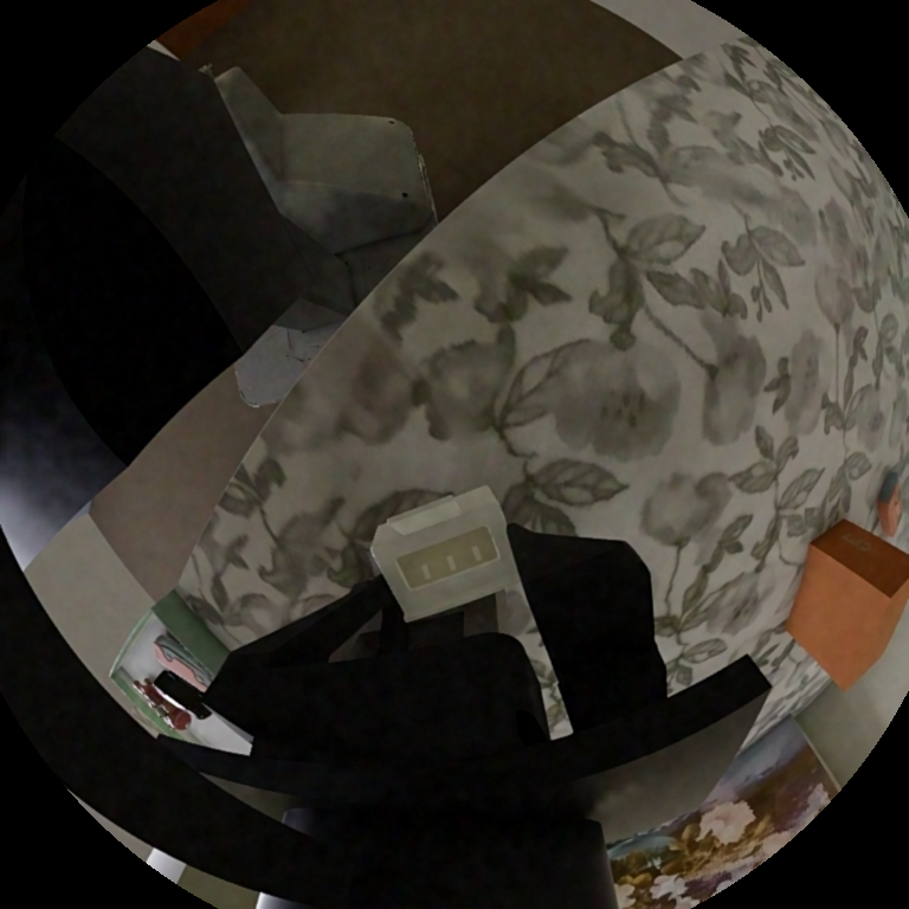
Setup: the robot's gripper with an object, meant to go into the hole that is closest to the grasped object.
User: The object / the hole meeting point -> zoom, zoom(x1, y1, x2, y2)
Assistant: zoom(130, 390, 580, 840)
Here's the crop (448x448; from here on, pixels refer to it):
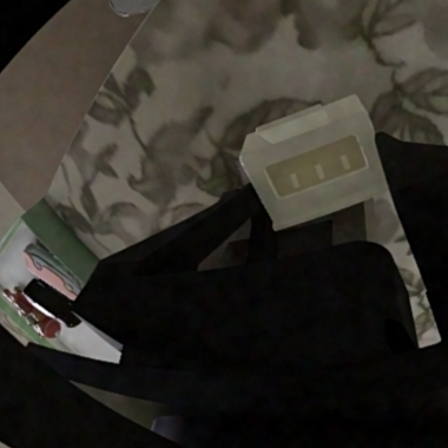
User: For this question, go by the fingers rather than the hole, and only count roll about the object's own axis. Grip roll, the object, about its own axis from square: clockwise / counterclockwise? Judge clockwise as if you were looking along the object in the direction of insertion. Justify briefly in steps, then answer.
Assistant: Across its leading end, its midline runs from (275, 214) to (387, 174)
Square in the fingers, that would run from (276, 210) to (388, 178)
So it's rolled about 8° counterclockwise
Answer: Counterclockwise
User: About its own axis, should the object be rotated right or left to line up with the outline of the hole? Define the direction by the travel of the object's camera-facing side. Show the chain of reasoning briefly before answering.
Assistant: Across its leading end, its midline runs from (275, 214) to (387, 174)
Matched to the hole, that would run from (276, 210) to (388, 178)
So it's rolled about 8° right
Answer: Left
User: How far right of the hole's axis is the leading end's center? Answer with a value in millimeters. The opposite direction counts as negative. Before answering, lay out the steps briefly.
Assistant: Leading end at (331, 196), hole at (271, 253)
Gap along the axis ≈ 12.6 mm
Pushed straight in, it lands at (341, 218)
Its miss has a component of 78.2 px right
Scale that way ≈ 2.41 px/mm
Offset = 78.2 / 2.41 = 32.4 mm
Answer: 32.4
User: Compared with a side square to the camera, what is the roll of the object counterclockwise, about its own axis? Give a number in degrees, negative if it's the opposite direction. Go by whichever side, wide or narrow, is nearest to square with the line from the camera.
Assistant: -7
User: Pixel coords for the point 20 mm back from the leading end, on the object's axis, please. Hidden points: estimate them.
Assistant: (312, 155)
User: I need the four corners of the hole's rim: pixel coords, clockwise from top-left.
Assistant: (227, 242), (333, 218), (331, 265), (209, 285)
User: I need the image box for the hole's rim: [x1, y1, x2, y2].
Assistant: [209, 218, 333, 285]
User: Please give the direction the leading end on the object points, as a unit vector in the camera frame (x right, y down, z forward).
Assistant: [0.35, 0.92, 0.19]
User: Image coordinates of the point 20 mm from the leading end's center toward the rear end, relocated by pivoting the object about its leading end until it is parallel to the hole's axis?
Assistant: (312, 155)
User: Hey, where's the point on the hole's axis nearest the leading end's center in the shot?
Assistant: (258, 231)
